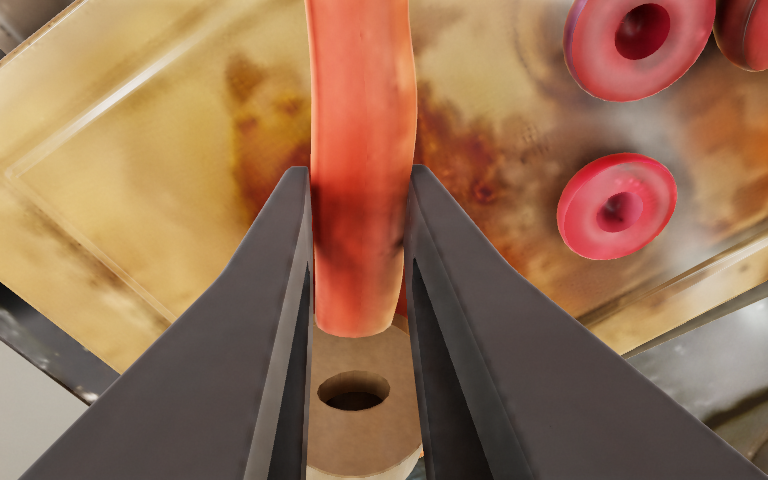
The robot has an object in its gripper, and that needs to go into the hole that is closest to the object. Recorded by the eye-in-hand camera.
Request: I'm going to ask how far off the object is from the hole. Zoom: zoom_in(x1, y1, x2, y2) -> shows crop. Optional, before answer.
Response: zoom_in(160, 90, 550, 480)
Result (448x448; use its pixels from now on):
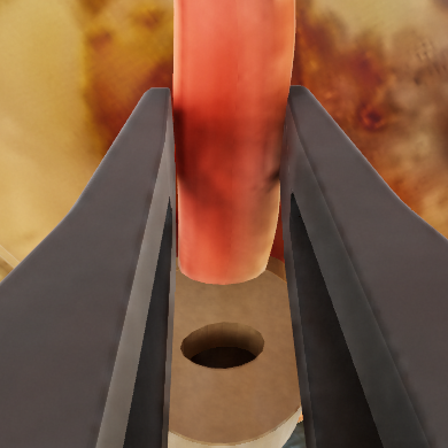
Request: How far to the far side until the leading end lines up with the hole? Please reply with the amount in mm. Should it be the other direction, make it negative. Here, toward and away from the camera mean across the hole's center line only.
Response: -5.1
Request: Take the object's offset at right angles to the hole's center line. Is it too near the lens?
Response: No
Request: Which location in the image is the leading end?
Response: [226, 268]
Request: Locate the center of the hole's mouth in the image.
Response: [222, 344]
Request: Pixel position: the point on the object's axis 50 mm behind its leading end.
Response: [233, 69]
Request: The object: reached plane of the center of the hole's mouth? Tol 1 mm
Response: No
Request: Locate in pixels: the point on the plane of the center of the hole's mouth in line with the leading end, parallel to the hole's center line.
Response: [223, 321]
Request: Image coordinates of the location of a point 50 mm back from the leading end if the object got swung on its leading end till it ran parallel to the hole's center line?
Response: [232, 92]
